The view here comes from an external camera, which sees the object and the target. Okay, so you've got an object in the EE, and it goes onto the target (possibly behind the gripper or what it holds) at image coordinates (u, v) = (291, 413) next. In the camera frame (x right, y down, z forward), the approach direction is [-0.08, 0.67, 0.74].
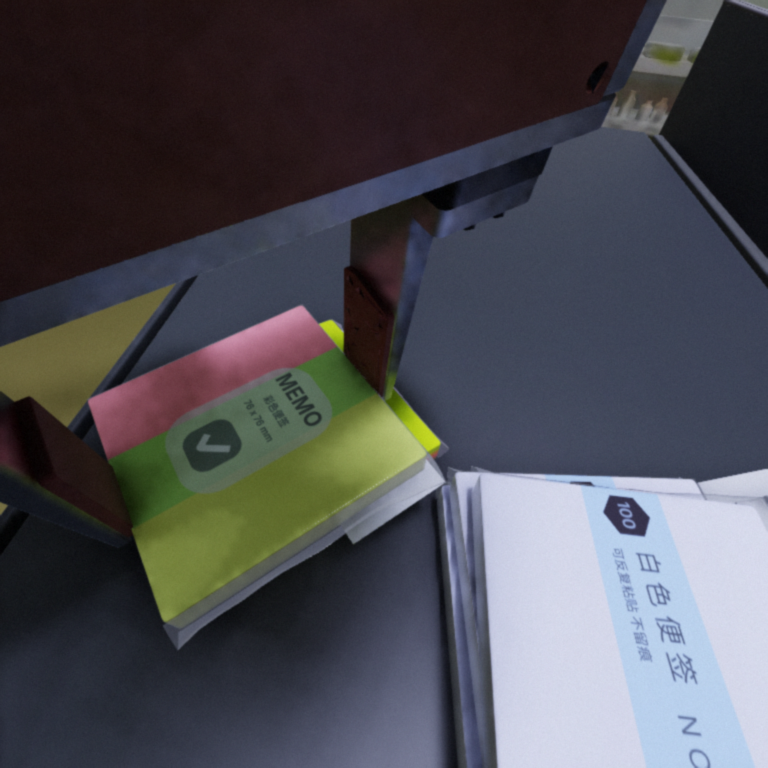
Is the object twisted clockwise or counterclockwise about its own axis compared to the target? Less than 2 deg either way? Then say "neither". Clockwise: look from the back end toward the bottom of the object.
neither
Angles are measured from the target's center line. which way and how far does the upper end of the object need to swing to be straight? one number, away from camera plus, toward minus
+3°
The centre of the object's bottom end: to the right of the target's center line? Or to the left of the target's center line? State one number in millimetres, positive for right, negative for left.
-11.9
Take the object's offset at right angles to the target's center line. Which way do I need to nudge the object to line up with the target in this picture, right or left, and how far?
Right, 11.9 mm
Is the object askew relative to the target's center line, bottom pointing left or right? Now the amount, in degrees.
Right, 6 deg
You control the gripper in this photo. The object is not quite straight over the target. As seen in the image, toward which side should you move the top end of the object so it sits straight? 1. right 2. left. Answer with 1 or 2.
1
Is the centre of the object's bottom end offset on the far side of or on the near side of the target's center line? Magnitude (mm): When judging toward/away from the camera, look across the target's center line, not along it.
Near side, 14.9 mm
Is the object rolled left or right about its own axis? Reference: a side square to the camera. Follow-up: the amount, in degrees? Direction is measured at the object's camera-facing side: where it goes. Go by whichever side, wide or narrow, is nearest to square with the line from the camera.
Right, 5 deg
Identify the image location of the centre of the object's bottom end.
(260, 442)
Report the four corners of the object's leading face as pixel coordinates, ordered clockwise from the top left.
(97, 406), (303, 313), (445, 483), (187, 659)
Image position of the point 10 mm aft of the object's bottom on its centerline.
(252, 425)
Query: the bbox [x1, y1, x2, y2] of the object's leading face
[97, 313, 445, 659]
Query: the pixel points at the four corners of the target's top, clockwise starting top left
(144, 384), (332, 317), (445, 442), (226, 567)
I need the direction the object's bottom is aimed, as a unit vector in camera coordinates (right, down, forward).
[0.01, 0.61, 0.79]
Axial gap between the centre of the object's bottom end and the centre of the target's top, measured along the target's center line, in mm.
6.5 mm
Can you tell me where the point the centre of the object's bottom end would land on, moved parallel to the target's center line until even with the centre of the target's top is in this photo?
(262, 453)
